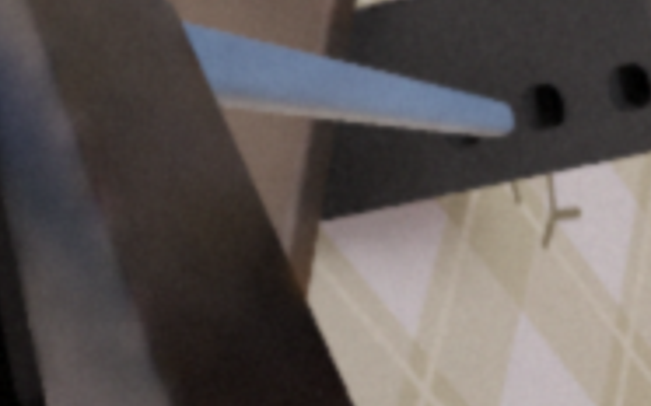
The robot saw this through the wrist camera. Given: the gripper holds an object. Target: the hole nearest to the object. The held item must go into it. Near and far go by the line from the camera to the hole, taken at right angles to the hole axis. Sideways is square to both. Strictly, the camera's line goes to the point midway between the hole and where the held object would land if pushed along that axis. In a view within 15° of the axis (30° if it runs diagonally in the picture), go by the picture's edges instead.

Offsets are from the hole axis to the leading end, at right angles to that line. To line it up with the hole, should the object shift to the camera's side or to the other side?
the other side

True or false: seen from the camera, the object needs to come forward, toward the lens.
False

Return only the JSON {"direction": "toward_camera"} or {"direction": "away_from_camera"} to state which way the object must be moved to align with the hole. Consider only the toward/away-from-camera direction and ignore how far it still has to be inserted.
{"direction": "away_from_camera"}

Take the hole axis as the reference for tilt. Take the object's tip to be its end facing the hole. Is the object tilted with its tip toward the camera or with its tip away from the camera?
It's tilted 16° with its tip away from the camera.

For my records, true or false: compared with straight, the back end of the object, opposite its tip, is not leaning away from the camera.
True

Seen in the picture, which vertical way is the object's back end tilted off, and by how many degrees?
Up, 9°

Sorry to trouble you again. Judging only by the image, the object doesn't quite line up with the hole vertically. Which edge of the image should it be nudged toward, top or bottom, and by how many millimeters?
Bottom, 1 mm

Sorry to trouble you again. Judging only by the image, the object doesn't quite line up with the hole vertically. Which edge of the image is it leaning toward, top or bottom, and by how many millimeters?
Top, 1 mm

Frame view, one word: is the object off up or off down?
up
